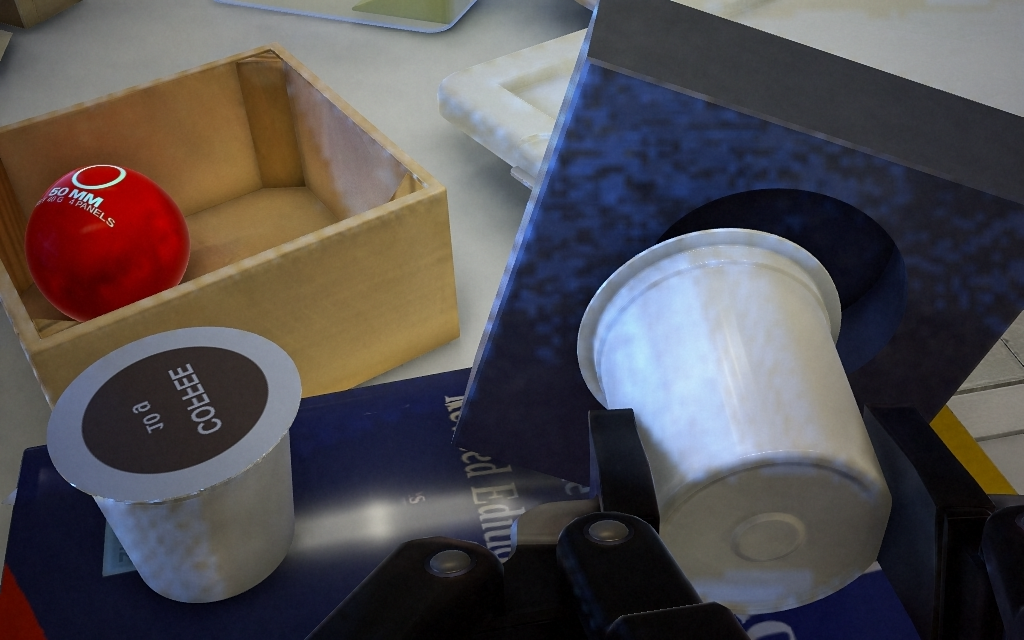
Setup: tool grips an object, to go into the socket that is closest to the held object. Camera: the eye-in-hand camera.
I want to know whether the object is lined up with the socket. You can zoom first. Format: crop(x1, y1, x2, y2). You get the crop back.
crop(404, 20, 1024, 640)
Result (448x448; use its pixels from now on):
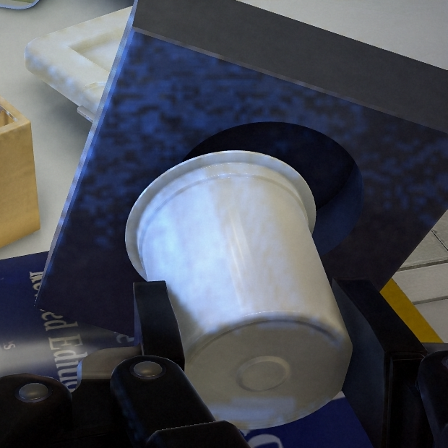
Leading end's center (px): [219, 229]
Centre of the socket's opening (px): [263, 201]
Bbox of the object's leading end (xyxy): [125, 150, 314, 297]
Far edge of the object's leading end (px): [221, 296]
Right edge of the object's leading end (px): [316, 217]
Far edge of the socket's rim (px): [262, 270]
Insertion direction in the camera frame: [0.16, -0.65, 0.74]
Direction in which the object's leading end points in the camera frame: [-0.04, -0.63, 0.77]
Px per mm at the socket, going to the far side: 3.0
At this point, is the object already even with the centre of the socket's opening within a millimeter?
No
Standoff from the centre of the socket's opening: 11.6 mm
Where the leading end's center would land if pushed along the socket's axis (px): [220, 200]
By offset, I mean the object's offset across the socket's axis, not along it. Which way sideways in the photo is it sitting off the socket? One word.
left
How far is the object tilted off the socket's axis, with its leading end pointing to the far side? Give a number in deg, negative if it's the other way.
0
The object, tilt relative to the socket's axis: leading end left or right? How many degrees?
Left, 12°
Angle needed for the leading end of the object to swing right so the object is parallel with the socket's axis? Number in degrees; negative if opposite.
12
